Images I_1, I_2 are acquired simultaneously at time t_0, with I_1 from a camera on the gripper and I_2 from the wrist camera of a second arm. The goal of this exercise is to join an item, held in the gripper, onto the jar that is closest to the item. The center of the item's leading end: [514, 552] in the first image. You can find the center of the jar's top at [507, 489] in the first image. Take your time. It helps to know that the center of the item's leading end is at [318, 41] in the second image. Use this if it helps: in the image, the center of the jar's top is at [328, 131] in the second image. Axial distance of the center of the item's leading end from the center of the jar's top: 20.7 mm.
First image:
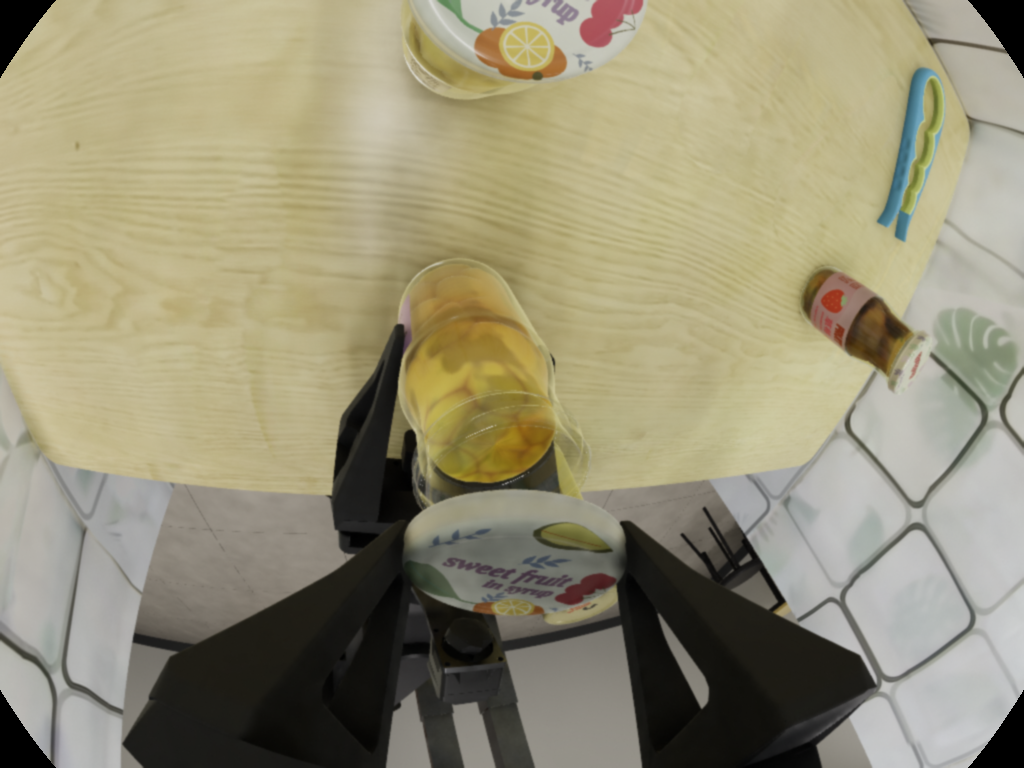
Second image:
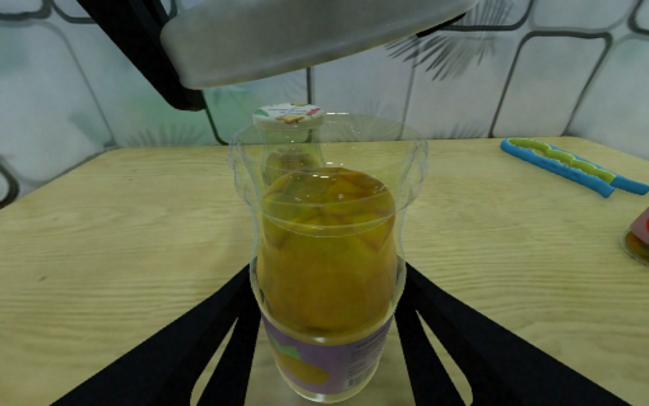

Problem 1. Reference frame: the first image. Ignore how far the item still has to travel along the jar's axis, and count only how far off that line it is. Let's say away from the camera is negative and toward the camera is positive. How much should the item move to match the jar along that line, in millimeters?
+1 mm

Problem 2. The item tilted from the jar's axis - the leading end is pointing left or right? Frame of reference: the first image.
right

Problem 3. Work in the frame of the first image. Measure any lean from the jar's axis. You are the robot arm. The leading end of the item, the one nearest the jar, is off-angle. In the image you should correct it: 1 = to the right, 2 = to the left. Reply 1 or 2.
2
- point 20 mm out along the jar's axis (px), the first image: [525, 545]
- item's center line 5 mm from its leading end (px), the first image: [514, 568]
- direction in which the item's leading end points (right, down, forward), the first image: [0.01, -0.62, 0.78]
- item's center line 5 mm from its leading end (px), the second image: [312, 12]
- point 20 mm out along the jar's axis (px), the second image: [329, 45]
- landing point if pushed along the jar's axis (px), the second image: [319, 134]
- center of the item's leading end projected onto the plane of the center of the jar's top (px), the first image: [498, 494]

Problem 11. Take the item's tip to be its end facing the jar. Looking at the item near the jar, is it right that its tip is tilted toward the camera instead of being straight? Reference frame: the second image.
No

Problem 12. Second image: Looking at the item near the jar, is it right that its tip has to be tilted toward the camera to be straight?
Yes
